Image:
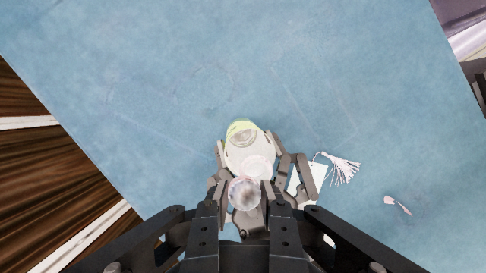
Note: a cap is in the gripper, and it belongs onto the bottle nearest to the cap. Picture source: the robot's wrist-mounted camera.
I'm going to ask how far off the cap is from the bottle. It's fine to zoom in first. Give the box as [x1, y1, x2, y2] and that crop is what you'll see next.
[200, 140, 300, 240]
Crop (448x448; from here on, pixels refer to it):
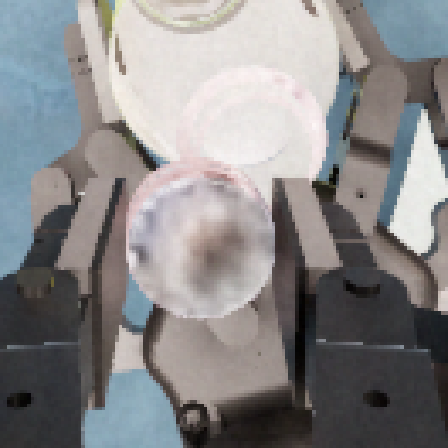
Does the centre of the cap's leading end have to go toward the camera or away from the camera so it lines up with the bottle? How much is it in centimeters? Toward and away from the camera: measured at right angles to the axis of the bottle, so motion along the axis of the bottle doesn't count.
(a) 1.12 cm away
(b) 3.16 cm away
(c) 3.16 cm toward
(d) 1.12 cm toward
d
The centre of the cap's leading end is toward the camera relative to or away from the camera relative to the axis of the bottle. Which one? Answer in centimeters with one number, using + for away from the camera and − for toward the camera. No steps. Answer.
1.12
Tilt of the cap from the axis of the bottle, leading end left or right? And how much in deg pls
1° right
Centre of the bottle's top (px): [256, 153]
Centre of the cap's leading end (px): [198, 229]
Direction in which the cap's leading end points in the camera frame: [0.01, -0.08, 1.00]
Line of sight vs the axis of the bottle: 21°
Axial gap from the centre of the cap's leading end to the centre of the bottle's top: 0.64 cm
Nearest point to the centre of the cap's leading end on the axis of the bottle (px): [259, 166]
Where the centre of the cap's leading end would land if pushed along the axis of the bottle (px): [198, 214]
